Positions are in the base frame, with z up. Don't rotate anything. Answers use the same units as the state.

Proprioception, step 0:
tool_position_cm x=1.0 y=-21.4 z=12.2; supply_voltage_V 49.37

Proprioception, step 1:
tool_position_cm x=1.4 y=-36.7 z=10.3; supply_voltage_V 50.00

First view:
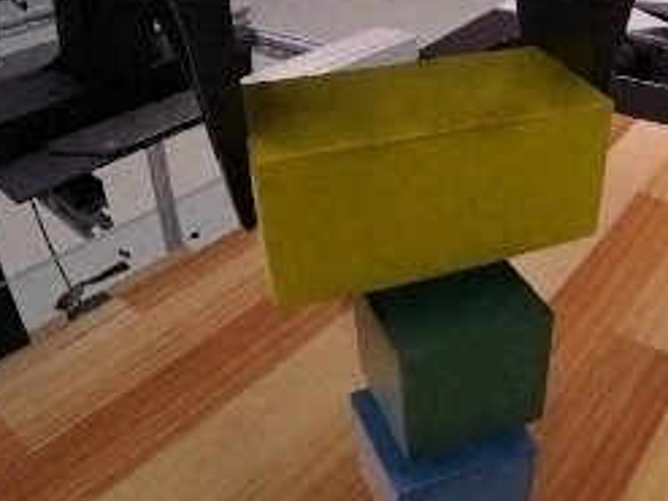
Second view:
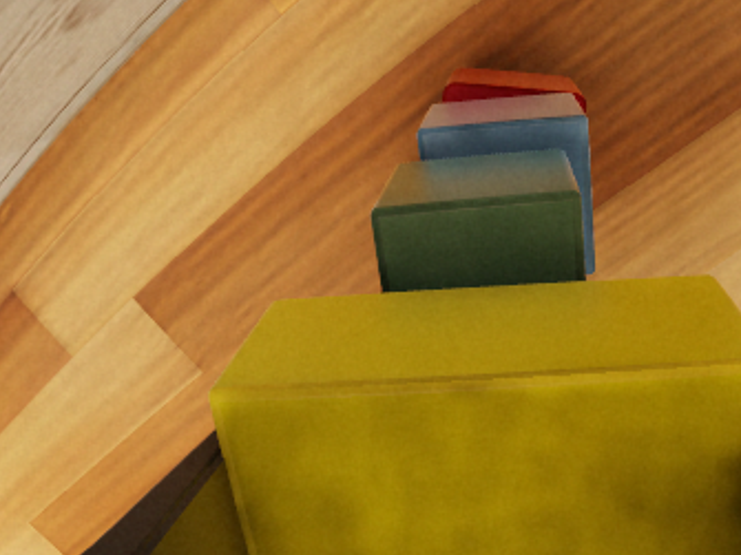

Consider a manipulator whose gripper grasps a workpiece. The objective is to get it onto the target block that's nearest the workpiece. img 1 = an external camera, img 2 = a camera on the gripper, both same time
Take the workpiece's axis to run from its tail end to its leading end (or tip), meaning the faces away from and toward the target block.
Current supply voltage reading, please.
50.00 V

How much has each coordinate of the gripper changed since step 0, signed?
x=0.4 y=-15.3 z=-1.9
